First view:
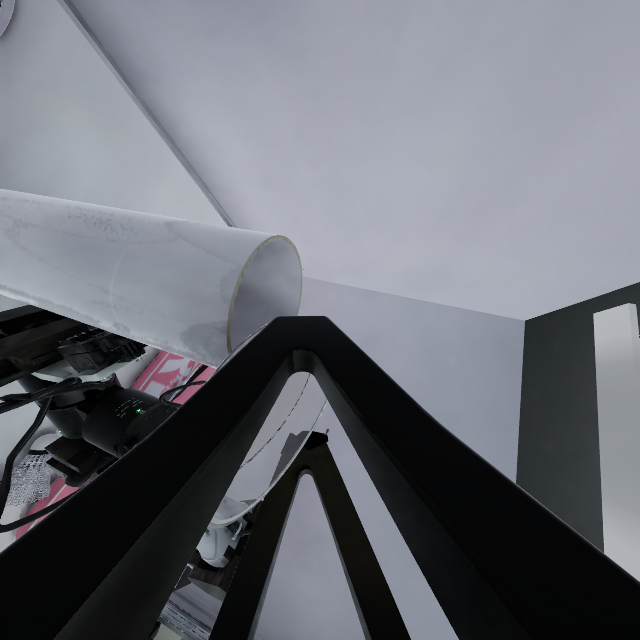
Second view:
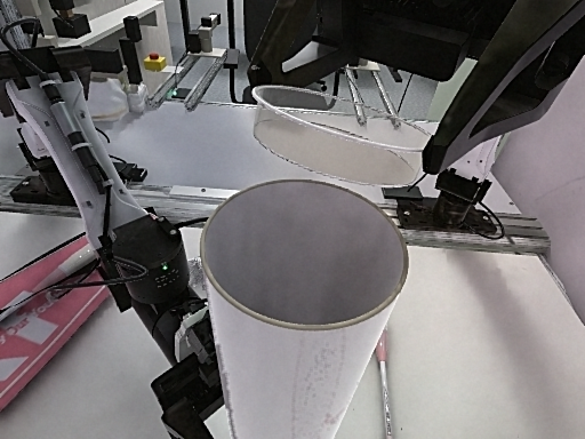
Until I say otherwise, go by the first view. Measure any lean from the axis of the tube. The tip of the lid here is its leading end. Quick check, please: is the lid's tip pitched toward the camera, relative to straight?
No

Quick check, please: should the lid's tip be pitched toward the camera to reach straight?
Yes

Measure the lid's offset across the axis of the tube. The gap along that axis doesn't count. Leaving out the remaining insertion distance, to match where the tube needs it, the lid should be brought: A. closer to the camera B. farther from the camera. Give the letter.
B

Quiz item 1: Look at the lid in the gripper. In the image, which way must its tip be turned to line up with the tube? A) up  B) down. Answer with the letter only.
B

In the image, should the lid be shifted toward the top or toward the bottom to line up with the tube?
Toward the top
